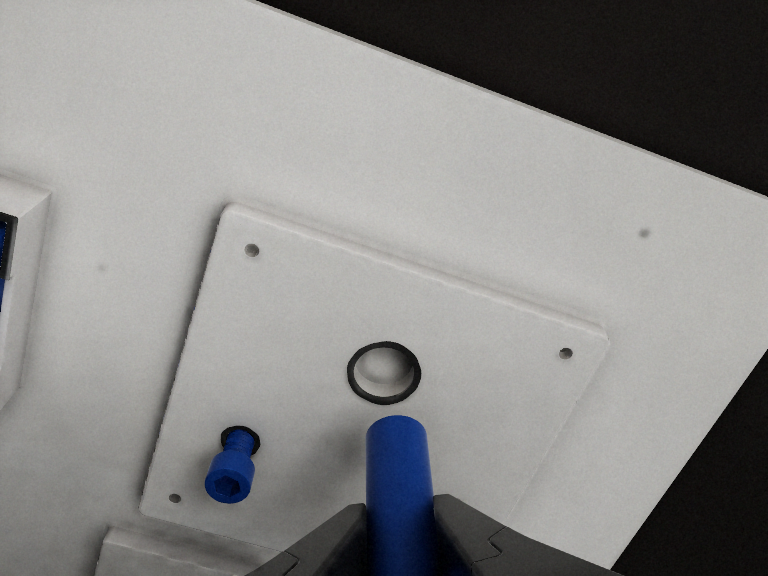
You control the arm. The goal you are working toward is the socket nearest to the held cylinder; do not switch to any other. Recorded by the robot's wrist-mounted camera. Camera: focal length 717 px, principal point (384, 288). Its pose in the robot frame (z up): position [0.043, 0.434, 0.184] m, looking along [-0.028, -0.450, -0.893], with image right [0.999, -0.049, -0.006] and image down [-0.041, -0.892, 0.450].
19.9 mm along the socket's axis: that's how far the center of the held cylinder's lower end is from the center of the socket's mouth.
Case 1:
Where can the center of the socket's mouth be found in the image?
(383, 373)
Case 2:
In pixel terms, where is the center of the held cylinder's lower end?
(396, 437)
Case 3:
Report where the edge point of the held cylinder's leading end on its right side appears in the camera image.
(427, 436)
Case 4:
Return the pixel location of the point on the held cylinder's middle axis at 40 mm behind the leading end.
(404, 568)
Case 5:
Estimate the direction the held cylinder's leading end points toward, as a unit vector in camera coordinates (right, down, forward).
[-0.03, -0.53, 0.85]
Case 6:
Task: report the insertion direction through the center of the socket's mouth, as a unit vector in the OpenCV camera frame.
[0.01, -0.45, 0.89]
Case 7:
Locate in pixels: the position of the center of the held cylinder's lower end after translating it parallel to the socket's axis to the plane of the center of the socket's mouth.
(395, 393)
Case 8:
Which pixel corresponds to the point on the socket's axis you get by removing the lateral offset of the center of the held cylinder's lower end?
(383, 416)
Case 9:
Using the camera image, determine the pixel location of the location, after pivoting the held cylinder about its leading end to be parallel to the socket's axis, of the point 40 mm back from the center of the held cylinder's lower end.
(397, 557)
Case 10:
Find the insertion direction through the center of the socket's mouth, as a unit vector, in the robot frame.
[0.00, 0.00, -1.00]
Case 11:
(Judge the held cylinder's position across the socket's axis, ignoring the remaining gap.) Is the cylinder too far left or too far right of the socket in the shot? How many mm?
Right, 3.3 mm
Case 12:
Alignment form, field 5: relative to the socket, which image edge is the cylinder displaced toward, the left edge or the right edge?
Right edge
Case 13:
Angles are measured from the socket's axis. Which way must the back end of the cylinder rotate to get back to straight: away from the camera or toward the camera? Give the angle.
Toward the camera, 5°
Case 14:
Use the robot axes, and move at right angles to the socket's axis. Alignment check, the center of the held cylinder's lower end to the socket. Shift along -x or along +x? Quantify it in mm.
-x, 3.0 mm
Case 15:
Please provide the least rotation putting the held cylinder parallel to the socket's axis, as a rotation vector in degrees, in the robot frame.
[-5, -2, 0]
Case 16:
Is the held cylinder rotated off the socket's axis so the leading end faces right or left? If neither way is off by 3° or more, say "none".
none
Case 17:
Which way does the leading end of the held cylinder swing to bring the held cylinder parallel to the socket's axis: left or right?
right
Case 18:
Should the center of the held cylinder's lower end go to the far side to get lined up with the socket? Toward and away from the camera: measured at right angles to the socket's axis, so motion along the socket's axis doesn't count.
no
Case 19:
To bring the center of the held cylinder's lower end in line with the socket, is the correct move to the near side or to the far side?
near side
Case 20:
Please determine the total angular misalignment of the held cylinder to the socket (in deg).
5°
